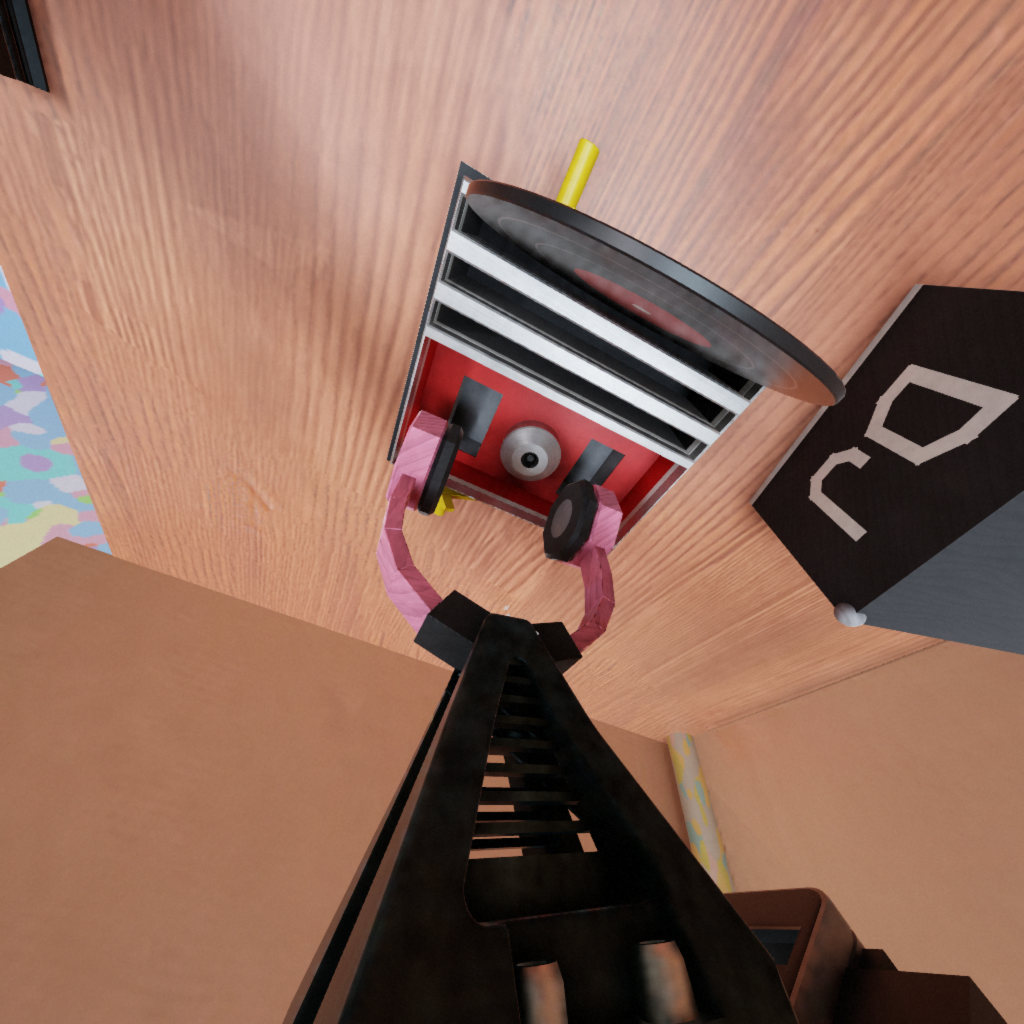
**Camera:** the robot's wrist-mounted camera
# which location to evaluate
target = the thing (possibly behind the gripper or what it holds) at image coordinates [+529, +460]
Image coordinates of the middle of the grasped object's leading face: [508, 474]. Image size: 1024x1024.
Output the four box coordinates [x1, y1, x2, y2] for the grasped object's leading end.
[409, 419, 599, 519]
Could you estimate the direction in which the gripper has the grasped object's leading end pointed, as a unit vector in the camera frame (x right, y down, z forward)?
[0.02, -0.61, 0.79]
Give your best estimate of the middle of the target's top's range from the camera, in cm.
20.5 cm
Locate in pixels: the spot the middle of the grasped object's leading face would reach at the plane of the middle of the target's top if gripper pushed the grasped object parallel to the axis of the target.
[511, 458]
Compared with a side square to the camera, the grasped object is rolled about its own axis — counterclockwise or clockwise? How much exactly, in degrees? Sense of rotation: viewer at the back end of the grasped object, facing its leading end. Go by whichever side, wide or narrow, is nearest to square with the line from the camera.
22° clockwise
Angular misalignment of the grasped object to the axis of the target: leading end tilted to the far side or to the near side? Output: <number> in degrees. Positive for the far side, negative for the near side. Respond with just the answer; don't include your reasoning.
0
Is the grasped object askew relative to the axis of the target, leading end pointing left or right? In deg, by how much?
5° left
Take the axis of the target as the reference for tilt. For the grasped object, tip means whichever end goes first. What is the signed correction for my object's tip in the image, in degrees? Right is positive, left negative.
5°
